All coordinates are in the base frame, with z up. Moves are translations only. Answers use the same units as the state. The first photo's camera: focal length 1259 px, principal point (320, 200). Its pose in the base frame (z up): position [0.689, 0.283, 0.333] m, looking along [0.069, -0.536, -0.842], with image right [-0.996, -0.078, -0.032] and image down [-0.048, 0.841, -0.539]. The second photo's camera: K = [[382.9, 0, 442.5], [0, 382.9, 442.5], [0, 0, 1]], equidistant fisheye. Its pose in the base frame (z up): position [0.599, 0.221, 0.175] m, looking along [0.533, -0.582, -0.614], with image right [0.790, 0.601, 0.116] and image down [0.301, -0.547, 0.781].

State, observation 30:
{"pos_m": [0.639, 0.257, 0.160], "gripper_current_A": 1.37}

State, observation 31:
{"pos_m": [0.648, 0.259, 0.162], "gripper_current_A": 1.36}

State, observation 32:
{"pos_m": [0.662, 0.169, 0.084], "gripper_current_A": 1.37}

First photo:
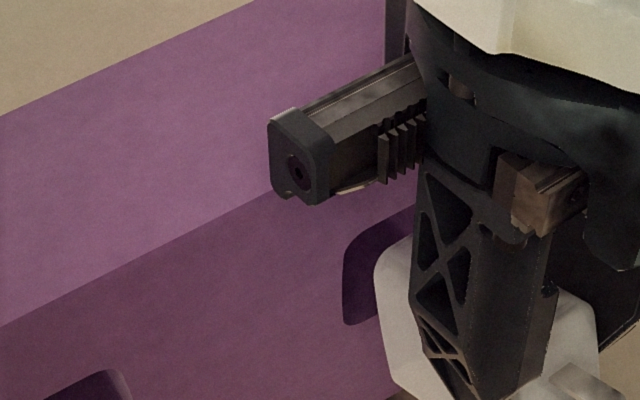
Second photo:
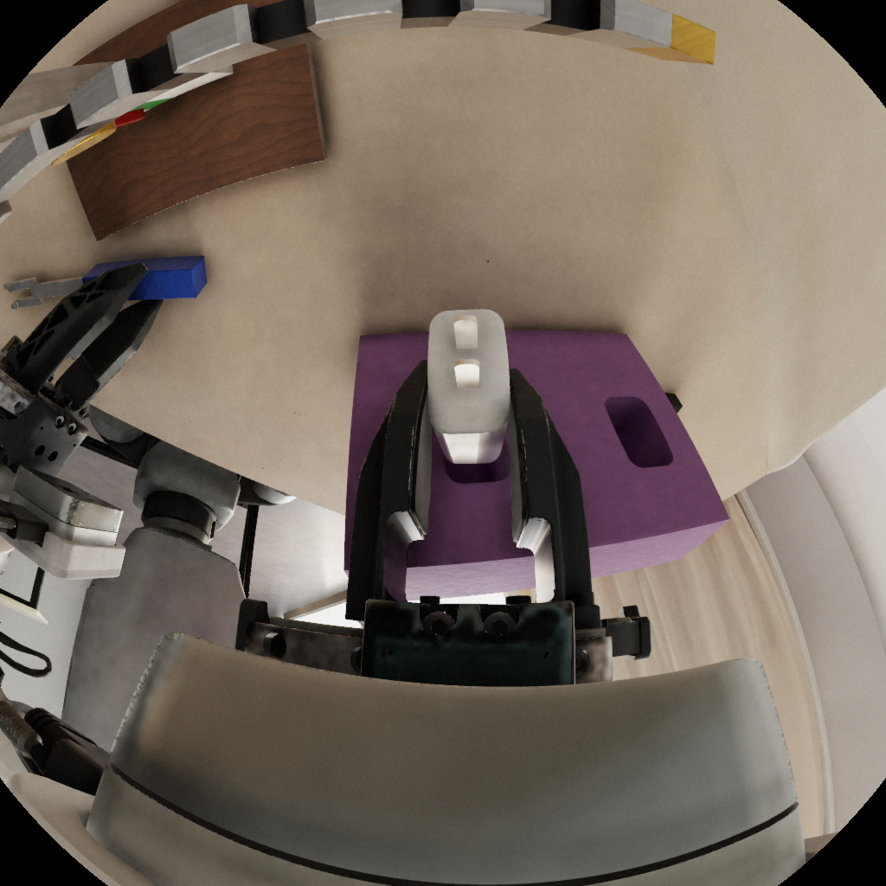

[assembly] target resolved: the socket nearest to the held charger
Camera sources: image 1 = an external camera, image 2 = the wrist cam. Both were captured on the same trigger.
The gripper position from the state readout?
[0.662, 0.169, 0.084]
